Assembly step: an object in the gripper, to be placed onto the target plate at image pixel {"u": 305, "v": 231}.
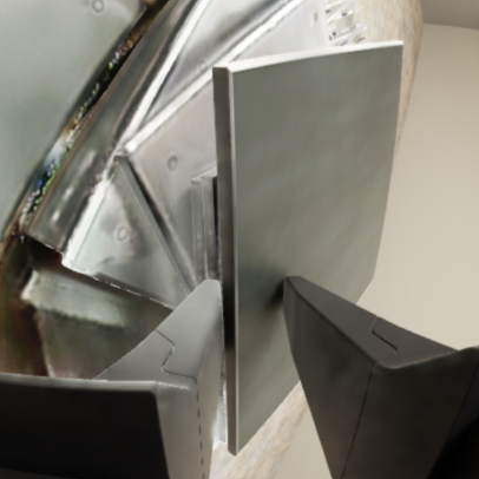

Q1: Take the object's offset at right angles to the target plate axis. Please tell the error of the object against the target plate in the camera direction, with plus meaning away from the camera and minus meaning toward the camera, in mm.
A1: -21.2 mm
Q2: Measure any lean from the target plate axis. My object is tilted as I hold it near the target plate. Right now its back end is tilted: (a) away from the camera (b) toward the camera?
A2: b
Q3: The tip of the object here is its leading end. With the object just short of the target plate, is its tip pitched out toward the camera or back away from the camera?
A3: Back away from the camera
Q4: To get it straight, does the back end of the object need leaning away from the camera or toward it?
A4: Away from the camera
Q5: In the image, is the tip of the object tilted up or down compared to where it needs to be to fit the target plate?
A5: up
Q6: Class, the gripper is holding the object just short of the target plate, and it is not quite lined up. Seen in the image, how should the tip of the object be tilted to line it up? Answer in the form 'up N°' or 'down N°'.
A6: down 3°
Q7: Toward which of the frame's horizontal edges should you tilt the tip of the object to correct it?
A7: Toward the bottom edge
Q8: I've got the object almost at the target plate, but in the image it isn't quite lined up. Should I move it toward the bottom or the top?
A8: bottom
